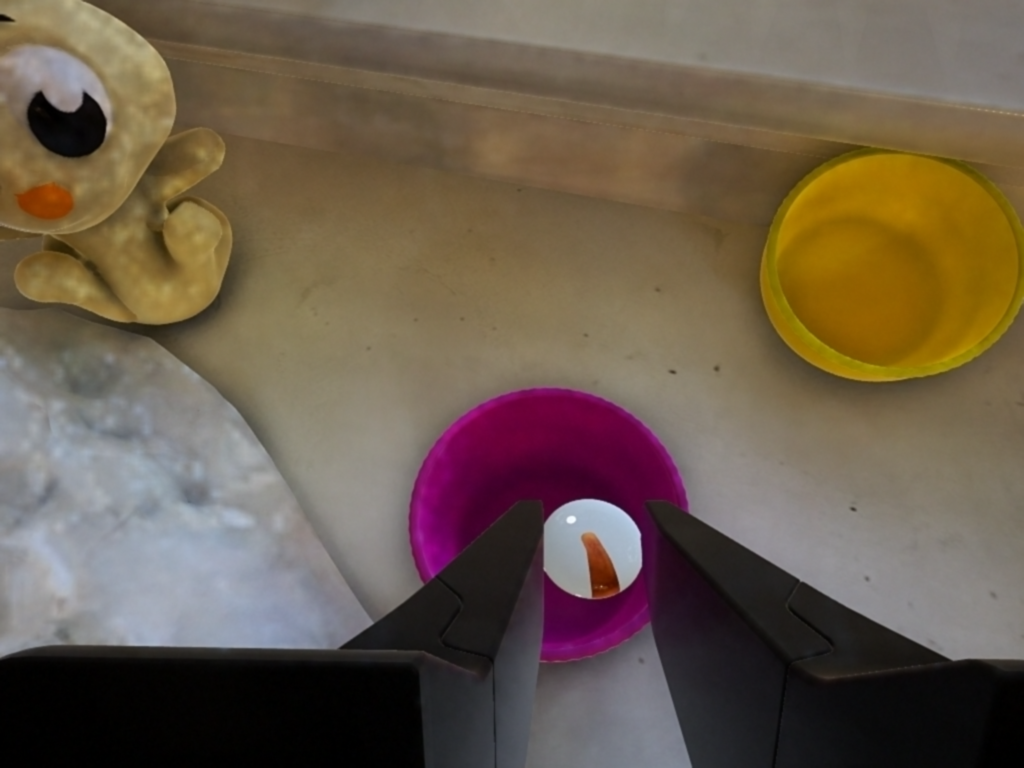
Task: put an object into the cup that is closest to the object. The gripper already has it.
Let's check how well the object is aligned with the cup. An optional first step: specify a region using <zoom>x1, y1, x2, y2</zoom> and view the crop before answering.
<zoom>290, 178, 880, 768</zoom>
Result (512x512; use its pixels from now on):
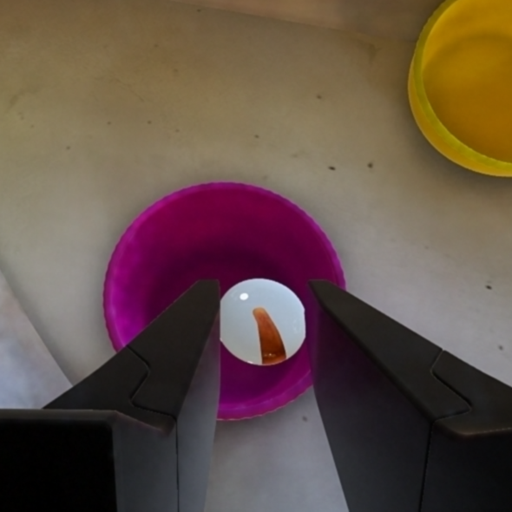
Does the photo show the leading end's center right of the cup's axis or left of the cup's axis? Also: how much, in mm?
Right, 8.8 mm
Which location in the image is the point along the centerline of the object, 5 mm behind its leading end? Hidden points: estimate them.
(261, 315)
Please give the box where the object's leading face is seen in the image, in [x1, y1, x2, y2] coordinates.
[217, 290, 303, 368]
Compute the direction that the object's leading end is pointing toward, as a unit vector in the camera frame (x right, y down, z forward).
[0.03, 0.66, 0.75]
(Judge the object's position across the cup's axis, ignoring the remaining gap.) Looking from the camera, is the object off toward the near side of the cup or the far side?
Near side
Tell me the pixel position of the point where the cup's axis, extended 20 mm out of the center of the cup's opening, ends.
(223, 257)
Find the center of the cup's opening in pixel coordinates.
(223, 287)
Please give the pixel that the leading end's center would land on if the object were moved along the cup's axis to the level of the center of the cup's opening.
(255, 346)
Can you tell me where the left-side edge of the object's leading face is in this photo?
(218, 322)
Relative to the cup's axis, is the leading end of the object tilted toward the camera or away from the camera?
Toward
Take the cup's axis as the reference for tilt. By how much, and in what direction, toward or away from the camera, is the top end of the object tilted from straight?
12° away from the camera
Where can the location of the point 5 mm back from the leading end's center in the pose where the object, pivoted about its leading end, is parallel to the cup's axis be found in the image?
(261, 320)
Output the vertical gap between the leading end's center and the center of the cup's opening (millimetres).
17.2 mm
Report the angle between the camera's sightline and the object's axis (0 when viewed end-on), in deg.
27°
